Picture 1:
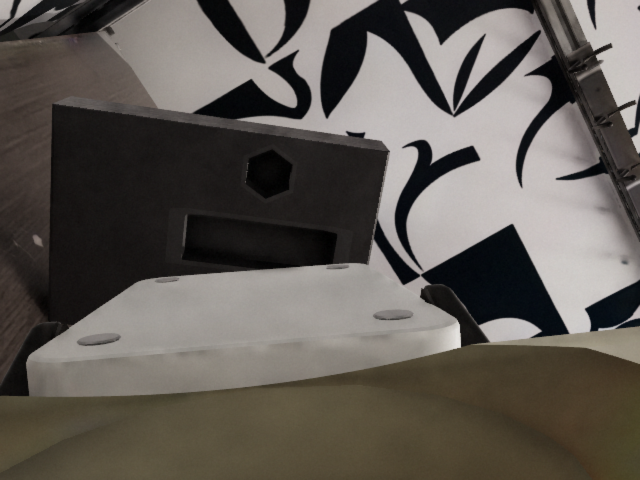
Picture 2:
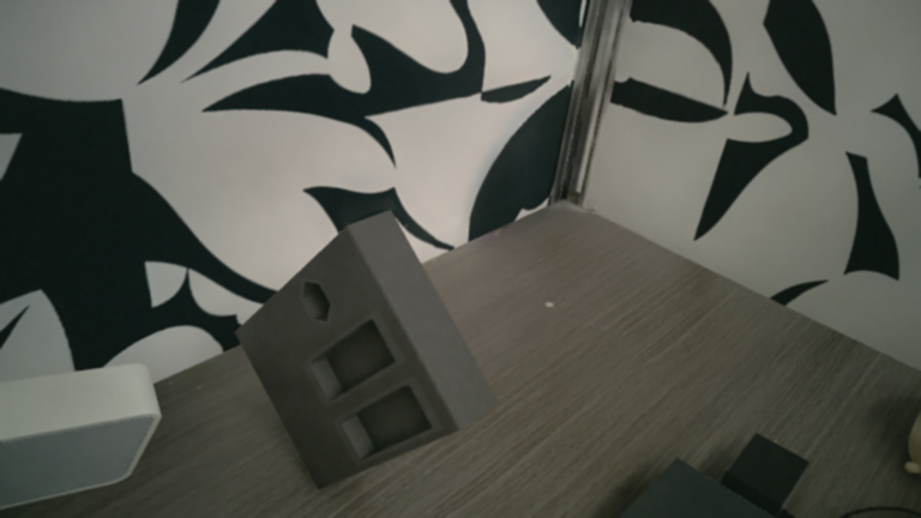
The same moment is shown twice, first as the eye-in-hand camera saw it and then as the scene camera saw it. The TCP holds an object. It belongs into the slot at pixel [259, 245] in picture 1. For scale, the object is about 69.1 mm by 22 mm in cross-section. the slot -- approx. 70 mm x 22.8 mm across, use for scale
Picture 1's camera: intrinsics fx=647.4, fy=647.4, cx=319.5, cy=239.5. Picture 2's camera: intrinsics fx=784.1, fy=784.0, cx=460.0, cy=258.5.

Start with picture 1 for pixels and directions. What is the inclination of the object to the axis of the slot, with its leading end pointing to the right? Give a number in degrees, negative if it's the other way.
0
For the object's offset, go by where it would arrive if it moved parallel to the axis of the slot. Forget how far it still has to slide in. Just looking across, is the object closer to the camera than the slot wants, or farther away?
closer
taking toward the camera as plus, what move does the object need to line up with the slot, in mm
-17 mm
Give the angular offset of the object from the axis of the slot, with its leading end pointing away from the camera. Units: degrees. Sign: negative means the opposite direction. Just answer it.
16
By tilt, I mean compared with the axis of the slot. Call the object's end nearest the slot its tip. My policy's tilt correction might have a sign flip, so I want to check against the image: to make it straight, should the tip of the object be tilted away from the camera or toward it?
The tip should be tilted toward the camera.
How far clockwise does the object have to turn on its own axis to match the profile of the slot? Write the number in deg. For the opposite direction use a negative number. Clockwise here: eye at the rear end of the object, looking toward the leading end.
11
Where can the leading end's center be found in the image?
x=256, y=304
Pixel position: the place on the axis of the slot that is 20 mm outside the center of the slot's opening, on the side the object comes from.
x=258, y=261
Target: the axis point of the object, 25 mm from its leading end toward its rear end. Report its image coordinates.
x=255, y=319
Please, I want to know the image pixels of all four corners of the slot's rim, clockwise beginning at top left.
x=185, y=212, x=337, y=232, x=330, y=277, x=181, y=259
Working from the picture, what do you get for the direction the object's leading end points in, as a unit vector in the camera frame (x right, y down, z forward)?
[-0.09, -0.06, 0.99]
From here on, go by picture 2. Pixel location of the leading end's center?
x=139, y=423
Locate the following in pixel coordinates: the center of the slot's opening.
x=349, y=362
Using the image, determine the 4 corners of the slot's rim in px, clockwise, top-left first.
x=308, y=363, x=371, y=317, x=395, y=361, x=329, y=401
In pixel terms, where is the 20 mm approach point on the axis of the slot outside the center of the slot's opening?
x=316, y=379
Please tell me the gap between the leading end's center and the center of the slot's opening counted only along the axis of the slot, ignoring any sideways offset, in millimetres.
100 mm
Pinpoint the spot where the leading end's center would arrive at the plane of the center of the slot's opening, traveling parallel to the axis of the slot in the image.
x=332, y=332
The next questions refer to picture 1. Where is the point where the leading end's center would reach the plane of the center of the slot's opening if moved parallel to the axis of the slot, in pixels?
x=264, y=211
